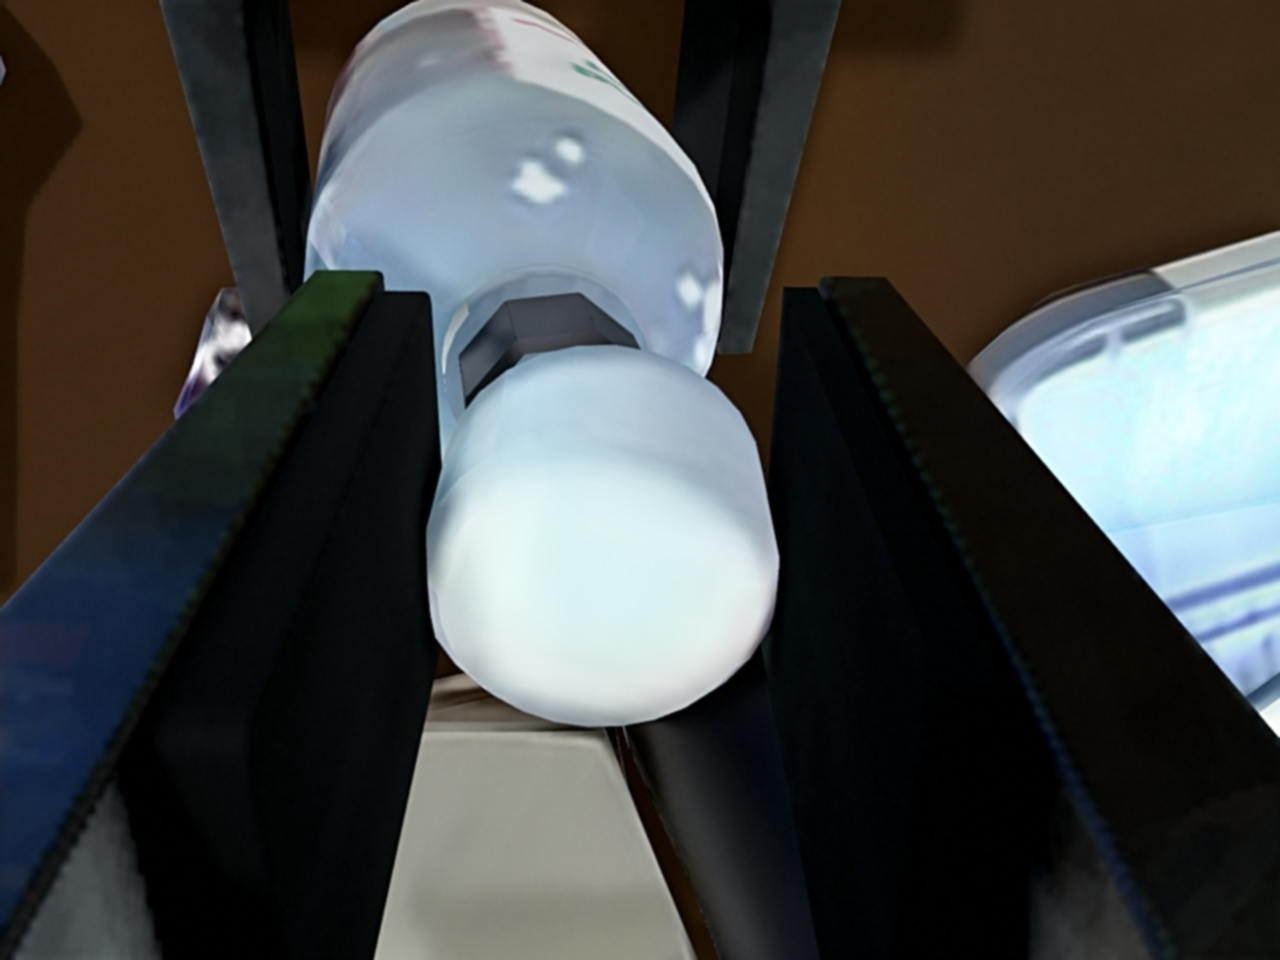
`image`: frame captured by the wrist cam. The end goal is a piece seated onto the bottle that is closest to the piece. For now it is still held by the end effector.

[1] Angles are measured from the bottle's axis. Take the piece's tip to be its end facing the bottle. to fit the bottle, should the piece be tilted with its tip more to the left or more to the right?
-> left
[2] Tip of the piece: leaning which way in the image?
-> Right
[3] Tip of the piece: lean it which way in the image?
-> Left
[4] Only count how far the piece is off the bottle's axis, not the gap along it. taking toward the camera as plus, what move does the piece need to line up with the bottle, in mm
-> -4.6 mm
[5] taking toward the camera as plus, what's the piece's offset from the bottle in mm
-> +4.6 mm
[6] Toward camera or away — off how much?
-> 4.6 mm toward the camera.
